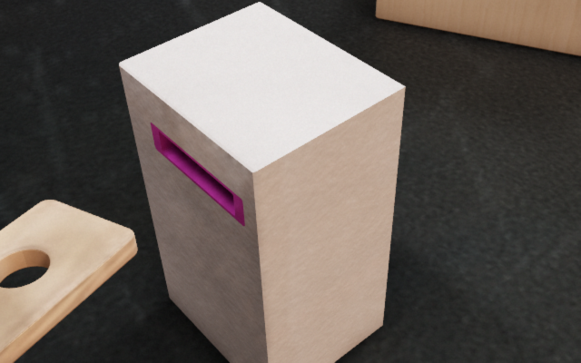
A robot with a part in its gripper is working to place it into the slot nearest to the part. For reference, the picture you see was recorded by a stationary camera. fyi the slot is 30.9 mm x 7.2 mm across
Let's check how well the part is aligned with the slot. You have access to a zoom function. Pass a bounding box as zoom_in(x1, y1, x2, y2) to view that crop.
zoom_in(0, 20, 340, 360)
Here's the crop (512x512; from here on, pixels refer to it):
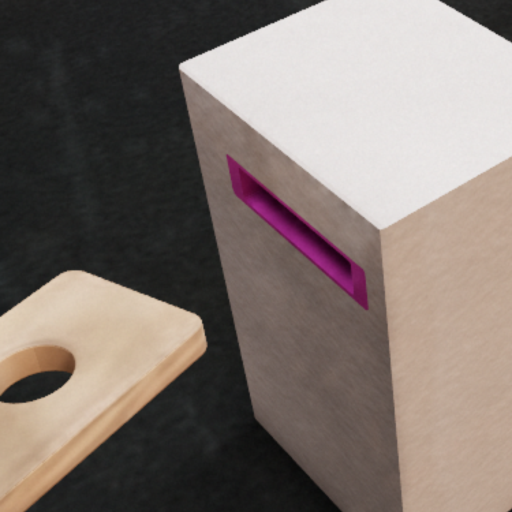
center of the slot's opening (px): [294, 229]
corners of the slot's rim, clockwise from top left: [238, 166], [350, 262], [354, 296], [244, 199]
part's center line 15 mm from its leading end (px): [68, 361]
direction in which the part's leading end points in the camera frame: [0.51, -0.51, 0.69]
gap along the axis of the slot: 25.8 mm
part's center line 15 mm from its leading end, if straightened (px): [50, 352]
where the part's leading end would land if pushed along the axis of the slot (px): [281, 228]
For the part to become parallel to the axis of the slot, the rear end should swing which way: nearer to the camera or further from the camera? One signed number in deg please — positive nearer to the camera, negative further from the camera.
-18
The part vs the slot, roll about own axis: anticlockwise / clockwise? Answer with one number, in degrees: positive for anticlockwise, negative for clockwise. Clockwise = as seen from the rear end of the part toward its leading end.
6
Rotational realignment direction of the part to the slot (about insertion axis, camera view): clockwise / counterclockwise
clockwise
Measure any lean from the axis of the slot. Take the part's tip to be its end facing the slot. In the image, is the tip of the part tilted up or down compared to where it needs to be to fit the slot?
up
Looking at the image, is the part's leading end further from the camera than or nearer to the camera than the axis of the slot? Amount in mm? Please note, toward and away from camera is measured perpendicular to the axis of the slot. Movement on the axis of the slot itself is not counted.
4.6 mm further
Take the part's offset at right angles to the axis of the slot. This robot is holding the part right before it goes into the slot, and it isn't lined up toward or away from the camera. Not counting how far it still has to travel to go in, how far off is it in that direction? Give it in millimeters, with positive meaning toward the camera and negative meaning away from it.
-4.6 mm
